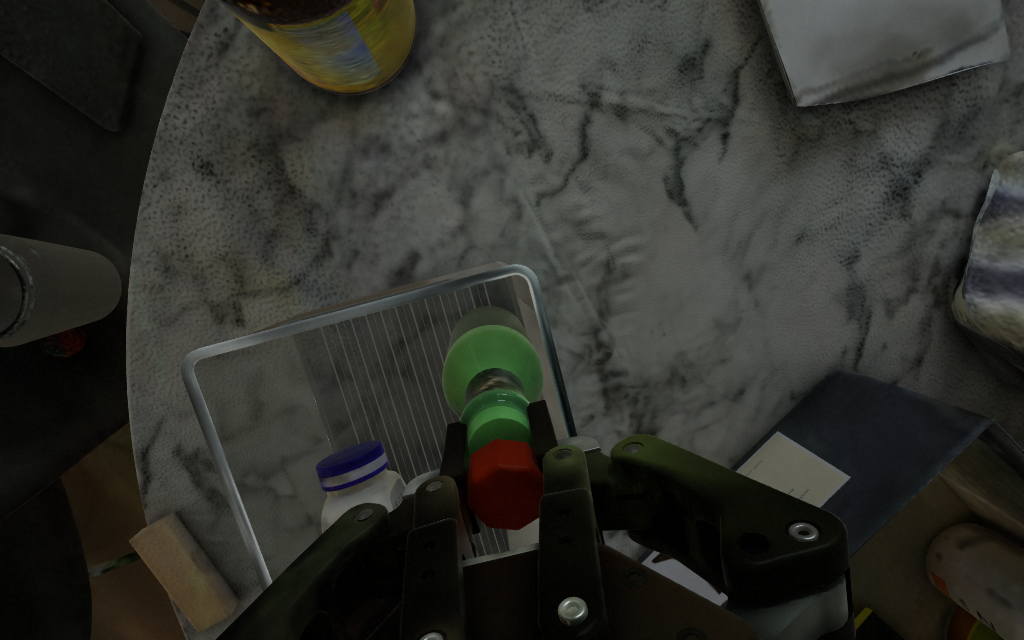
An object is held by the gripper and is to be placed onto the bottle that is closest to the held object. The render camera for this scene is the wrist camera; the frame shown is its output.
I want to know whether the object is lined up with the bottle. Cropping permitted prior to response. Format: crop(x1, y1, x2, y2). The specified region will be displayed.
crop(440, 360, 610, 530)
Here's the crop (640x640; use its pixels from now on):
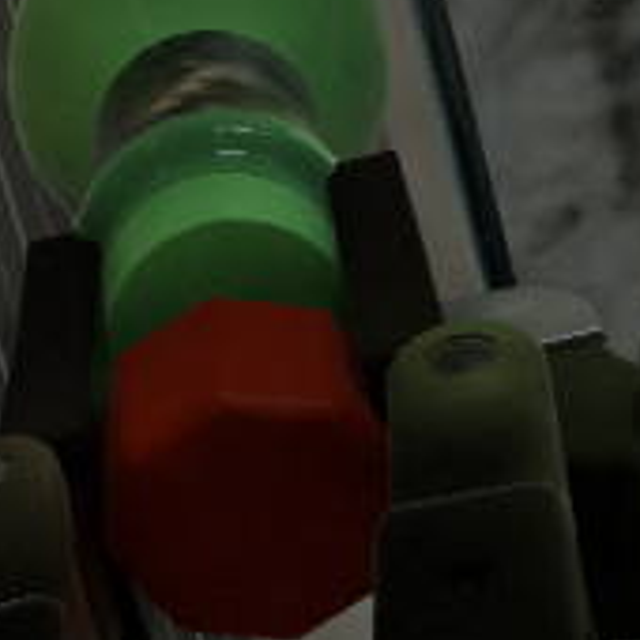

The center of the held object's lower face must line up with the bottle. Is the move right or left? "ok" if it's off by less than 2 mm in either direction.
ok

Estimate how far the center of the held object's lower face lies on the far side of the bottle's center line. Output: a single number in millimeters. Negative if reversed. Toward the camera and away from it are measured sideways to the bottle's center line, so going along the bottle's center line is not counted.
4

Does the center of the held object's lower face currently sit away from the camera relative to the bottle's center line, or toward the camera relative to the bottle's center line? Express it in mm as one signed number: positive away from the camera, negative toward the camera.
4

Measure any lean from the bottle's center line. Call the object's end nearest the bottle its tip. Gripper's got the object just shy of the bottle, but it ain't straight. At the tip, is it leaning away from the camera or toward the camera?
Toward

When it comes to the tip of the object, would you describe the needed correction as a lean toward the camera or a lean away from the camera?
Away

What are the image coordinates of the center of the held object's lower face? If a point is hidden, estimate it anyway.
(246, 421)

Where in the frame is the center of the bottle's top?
(234, 341)

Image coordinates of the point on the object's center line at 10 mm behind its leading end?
(255, 499)

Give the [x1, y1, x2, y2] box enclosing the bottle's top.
[105, 218, 362, 463]

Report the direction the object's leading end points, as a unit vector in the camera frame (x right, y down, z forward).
[-0.08, -0.35, 0.93]

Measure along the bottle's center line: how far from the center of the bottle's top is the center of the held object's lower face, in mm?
6 mm

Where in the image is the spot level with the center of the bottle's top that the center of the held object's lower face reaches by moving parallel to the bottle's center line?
(242, 389)
